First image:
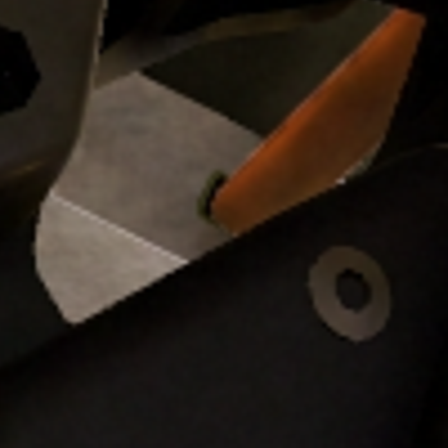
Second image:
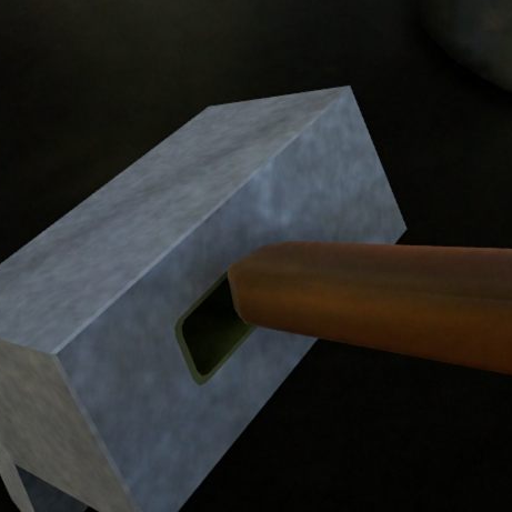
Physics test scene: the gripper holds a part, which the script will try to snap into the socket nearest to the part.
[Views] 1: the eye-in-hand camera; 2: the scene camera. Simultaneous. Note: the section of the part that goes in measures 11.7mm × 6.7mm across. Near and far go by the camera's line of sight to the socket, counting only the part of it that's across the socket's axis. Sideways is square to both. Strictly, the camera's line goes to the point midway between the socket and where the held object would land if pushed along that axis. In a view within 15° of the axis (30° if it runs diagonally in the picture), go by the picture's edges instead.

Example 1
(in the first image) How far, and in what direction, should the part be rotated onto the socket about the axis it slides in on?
12 degrees counterclockwise
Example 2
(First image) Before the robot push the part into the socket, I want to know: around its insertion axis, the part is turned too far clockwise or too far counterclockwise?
Too far clockwise
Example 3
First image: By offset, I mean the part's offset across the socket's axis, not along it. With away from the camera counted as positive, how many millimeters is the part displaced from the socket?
-6.1 mm
